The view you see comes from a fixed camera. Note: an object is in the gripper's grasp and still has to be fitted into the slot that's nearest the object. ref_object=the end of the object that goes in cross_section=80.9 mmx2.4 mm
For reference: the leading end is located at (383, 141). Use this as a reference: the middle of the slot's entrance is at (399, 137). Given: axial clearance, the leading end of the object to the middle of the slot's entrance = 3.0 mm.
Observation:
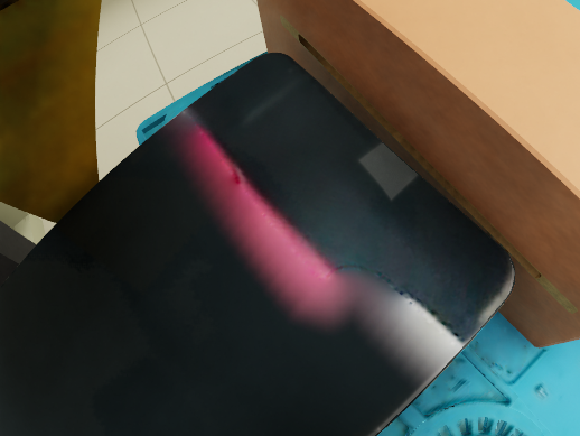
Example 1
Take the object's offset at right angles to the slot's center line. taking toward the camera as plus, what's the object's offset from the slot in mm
-1 mm

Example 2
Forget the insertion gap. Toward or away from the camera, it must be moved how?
Toward the camera

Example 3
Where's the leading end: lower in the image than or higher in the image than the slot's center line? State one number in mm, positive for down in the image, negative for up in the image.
-1

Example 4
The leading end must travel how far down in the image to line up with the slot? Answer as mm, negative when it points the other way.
1

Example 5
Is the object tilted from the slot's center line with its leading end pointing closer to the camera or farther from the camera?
closer

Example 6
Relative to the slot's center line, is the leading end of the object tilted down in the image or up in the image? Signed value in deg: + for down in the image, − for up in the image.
-5

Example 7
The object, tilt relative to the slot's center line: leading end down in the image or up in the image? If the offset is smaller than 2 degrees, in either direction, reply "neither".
up

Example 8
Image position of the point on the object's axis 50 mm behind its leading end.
(201, 300)

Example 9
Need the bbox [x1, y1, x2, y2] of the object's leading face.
[283, 50, 517, 260]

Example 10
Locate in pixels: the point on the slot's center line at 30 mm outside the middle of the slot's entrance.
(281, 219)

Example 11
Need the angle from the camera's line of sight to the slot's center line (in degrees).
66 degrees

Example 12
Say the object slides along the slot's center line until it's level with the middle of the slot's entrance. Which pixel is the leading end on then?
(394, 134)

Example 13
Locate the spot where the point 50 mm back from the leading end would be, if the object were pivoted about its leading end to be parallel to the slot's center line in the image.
(184, 281)
